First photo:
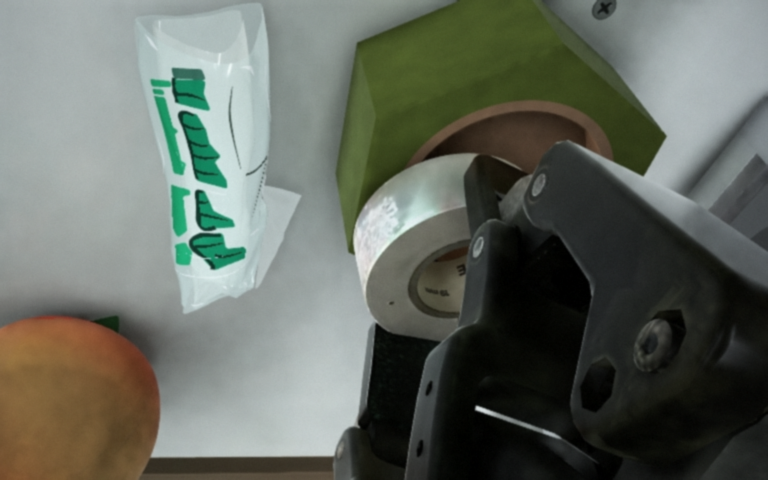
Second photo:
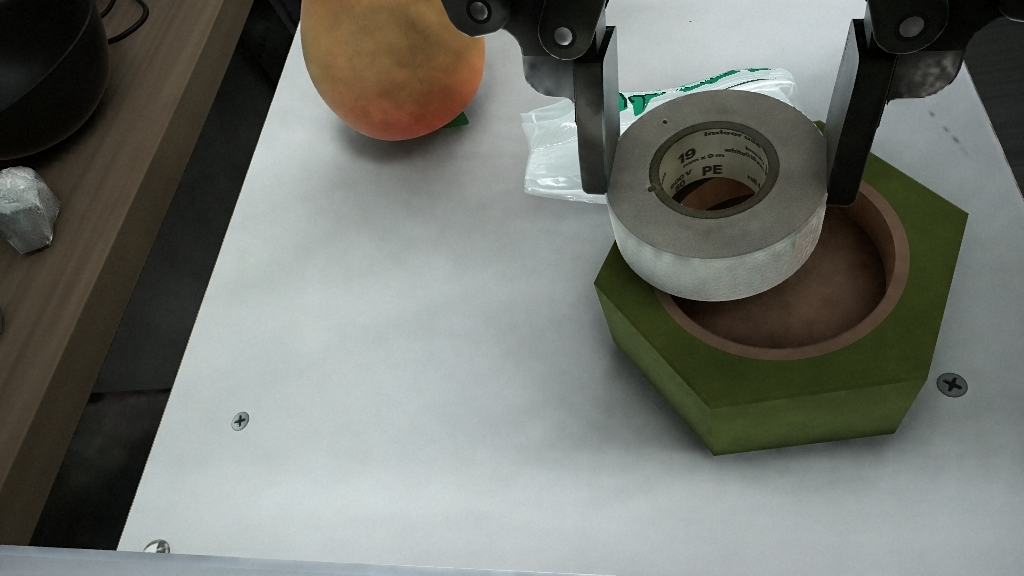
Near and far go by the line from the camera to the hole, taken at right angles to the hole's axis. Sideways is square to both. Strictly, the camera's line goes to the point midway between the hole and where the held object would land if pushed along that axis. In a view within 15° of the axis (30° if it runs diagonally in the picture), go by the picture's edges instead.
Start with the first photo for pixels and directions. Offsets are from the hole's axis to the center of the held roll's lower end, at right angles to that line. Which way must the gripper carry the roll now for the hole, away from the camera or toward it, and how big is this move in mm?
Toward the camera, 3.0 mm.
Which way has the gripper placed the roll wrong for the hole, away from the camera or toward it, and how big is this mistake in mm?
Away from the camera, 3.0 mm.
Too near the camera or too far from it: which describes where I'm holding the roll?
Too far from it.
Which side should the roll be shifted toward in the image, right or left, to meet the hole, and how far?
Right, 17.7 mm
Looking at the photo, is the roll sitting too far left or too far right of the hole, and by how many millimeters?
Too far left, 17.7 mm
